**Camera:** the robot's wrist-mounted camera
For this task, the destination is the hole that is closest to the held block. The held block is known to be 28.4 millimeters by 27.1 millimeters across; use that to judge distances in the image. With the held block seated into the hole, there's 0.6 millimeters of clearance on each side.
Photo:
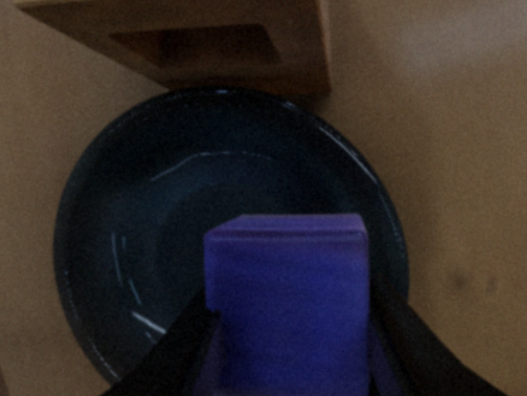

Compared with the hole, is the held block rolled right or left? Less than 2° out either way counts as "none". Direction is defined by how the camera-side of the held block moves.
none

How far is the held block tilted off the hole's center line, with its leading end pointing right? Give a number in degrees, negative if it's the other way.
0

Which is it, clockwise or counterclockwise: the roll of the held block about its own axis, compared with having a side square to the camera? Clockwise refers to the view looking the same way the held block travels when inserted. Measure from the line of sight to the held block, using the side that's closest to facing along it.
counterclockwise

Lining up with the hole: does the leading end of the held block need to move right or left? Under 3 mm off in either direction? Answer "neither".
left

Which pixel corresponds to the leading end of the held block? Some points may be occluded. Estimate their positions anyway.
(292, 221)

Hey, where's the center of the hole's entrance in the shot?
(203, 50)

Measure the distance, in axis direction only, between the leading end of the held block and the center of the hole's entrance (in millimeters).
33.1 mm

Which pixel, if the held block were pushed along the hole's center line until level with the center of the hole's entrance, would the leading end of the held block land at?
(288, 48)

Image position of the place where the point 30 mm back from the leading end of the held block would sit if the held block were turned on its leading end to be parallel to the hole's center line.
(296, 370)

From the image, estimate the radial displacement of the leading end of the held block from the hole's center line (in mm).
16.7 mm
